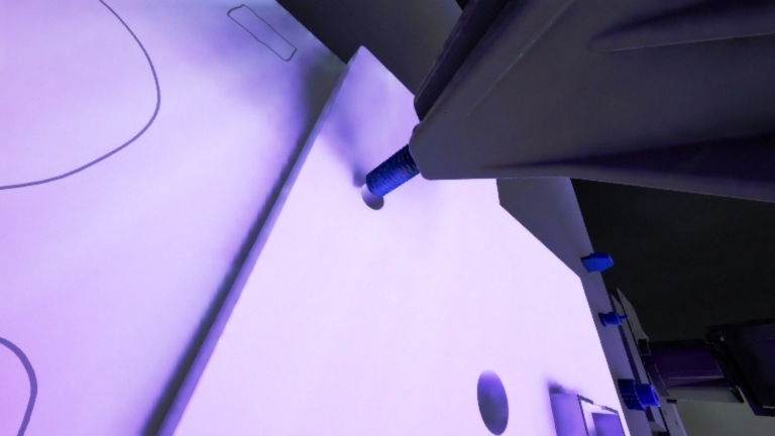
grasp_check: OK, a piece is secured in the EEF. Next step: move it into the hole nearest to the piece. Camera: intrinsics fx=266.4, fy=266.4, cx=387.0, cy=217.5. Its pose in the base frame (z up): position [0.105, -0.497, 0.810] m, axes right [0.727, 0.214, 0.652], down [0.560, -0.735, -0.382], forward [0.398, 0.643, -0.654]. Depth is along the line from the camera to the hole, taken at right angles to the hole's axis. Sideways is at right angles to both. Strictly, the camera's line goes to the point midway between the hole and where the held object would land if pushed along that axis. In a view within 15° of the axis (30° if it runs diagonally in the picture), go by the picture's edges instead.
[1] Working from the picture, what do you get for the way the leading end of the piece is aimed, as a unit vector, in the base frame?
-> [-0.04, -0.02, -1.00]
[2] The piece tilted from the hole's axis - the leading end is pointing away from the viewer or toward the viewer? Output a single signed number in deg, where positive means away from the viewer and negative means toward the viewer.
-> -2
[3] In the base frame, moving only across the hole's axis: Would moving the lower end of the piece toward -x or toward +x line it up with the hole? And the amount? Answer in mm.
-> +x, 3 mm
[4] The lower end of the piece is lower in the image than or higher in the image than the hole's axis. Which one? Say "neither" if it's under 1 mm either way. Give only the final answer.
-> Higher
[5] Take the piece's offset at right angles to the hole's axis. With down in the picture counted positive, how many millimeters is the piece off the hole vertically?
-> -2 mm
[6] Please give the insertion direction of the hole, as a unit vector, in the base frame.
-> [0.00, 0.00, -1.00]
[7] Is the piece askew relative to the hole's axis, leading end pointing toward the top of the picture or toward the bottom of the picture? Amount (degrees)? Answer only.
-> Up, 2°
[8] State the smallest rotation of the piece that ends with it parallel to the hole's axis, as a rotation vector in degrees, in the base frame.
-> [1, -2, 0]
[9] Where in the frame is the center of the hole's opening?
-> (373, 196)
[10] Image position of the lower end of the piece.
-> (375, 185)
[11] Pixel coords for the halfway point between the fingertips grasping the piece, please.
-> (417, 140)
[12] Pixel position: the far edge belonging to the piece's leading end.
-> (381, 180)
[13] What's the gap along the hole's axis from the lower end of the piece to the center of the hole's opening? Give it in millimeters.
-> 5 mm
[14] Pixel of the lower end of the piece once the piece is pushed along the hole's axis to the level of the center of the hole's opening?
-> (364, 193)
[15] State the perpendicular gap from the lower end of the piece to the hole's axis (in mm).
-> 3 mm
